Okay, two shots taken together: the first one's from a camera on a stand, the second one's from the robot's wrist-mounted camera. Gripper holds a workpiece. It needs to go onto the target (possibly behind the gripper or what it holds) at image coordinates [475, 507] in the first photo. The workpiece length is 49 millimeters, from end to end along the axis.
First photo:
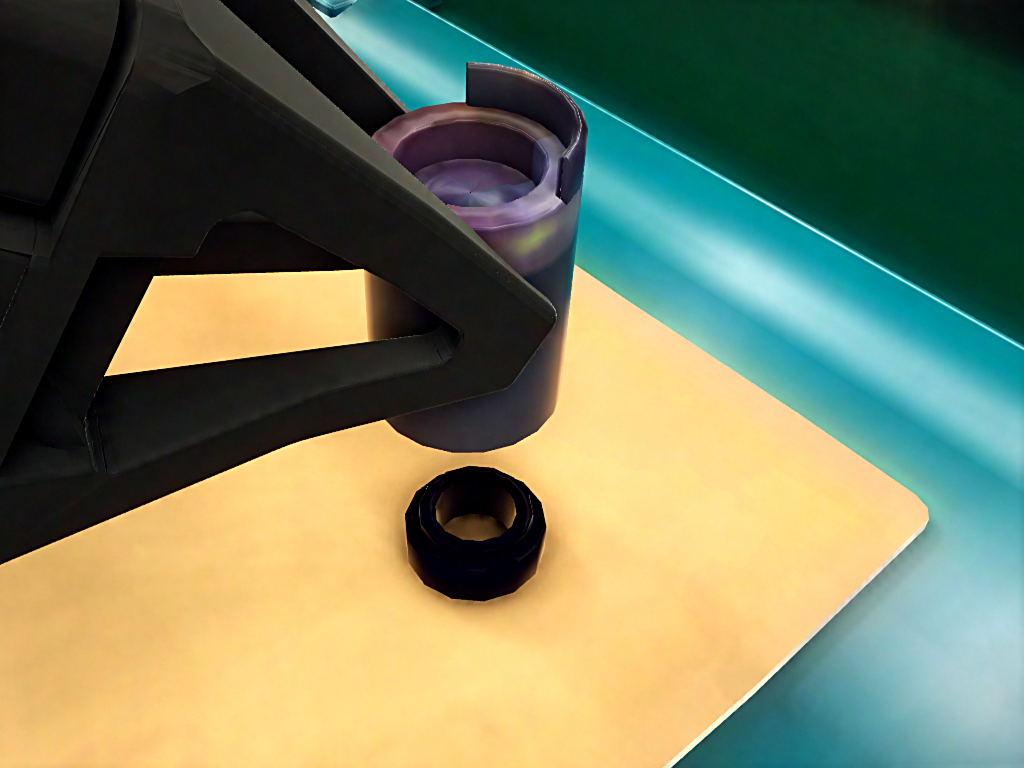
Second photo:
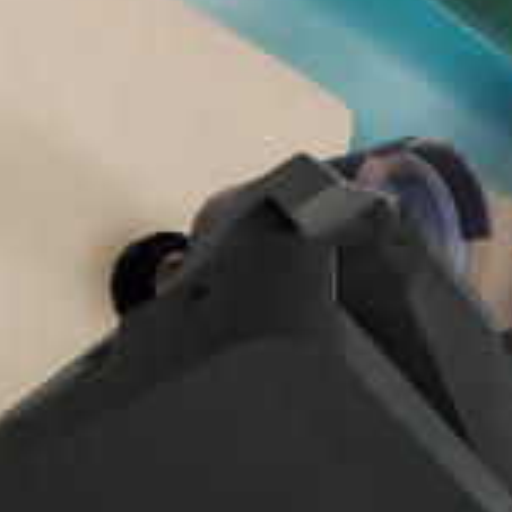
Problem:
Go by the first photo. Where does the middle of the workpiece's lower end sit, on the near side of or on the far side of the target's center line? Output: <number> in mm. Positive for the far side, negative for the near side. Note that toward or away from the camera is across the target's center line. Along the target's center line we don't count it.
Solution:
3
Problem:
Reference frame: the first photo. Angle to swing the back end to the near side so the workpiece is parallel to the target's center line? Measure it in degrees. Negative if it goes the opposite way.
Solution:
-1
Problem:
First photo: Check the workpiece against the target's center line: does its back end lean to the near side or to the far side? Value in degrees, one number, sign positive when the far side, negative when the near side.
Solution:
-1
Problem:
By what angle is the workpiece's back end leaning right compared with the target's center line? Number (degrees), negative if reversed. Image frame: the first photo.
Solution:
0
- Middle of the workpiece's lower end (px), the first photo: (465, 385)
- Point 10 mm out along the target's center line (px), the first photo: (476, 469)
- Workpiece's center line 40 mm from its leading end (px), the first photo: (470, 178)
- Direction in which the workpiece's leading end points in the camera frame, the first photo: [-0.04, 0.71, 0.71]
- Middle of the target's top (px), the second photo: (182, 284)
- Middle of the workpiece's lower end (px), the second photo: (246, 261)
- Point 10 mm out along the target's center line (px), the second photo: (209, 279)
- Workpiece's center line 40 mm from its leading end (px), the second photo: (397, 232)
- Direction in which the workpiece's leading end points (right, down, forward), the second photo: [-0.64, 0.23, 0.74]
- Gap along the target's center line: 27 mm
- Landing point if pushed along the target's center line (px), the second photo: (169, 276)
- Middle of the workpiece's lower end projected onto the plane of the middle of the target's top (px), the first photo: (464, 493)
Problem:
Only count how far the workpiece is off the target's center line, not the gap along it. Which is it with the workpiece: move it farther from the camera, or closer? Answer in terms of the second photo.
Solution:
Move it farther from the camera, 3 mm.
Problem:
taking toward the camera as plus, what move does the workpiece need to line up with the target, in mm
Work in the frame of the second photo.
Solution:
-3 mm
